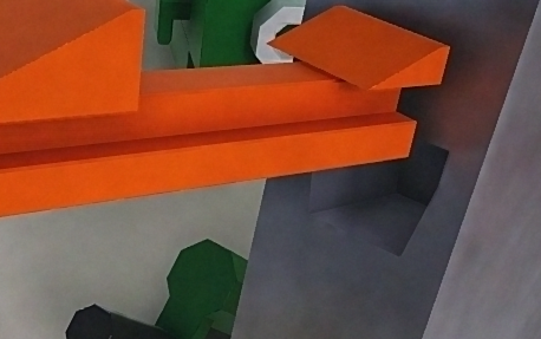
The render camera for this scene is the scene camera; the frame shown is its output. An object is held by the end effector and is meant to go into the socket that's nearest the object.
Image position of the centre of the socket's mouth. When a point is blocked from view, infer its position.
(367, 181)
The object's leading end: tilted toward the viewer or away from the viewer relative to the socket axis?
toward
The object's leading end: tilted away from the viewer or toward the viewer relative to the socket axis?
toward
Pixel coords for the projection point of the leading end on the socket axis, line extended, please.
(351, 185)
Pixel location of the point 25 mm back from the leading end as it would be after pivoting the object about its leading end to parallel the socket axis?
(264, 91)
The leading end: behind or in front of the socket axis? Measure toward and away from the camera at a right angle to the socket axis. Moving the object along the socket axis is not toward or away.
in front
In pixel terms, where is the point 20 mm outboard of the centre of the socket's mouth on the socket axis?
(283, 199)
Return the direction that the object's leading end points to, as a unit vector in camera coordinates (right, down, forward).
[0.82, -0.23, 0.53]
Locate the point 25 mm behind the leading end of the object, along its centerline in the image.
(230, 95)
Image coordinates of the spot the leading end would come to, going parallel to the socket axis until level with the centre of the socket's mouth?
(397, 81)
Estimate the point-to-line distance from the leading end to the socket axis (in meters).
0.0145
